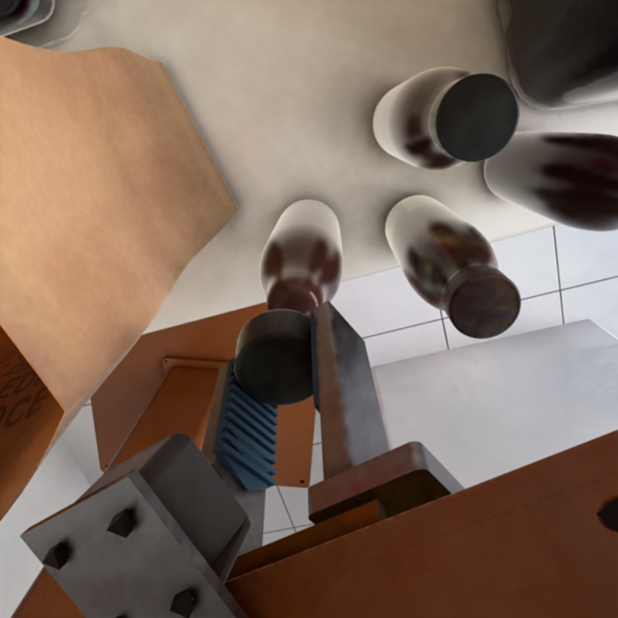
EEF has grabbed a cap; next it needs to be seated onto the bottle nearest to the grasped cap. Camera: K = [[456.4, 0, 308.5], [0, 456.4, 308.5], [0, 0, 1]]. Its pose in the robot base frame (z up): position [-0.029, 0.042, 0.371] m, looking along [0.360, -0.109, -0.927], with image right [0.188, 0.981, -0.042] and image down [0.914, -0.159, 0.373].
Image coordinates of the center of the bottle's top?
[293, 310]

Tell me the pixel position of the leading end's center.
[281, 345]

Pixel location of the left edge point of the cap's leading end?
[237, 340]

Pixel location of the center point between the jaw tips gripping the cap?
[291, 355]

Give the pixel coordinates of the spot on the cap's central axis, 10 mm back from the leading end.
[281, 362]

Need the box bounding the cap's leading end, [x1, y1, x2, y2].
[237, 308, 324, 379]

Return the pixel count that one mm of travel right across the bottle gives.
2.2

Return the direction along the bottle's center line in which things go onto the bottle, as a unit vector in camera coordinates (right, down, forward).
[0.04, -0.37, 0.93]

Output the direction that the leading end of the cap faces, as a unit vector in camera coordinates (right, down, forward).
[-0.07, -0.52, 0.85]

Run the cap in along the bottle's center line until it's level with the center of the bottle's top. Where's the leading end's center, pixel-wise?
[290, 301]

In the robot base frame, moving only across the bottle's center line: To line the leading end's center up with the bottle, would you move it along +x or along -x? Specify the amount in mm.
5 mm +x

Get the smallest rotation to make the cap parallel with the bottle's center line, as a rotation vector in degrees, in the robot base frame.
[5, -11, 0]

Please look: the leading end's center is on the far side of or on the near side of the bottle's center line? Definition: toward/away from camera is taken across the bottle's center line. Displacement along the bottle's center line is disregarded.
near side

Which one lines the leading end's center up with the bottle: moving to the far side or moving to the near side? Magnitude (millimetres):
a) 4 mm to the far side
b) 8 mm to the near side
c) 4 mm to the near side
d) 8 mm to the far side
a

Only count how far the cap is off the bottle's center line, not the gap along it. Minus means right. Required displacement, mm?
-2 mm

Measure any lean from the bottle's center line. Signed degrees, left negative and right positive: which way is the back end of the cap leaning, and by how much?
+8.2°

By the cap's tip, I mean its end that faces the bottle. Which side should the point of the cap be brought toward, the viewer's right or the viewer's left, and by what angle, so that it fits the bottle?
The viewer's right, 8.2°

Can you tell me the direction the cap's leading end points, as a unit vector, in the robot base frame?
[-0.18, -0.08, -0.98]

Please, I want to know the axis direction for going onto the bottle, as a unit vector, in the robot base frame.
[0.00, 0.00, -1.00]

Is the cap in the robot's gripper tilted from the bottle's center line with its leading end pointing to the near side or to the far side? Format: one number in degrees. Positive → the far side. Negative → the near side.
-8.0

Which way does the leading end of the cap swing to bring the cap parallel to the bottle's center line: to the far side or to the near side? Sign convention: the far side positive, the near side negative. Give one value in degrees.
8.0
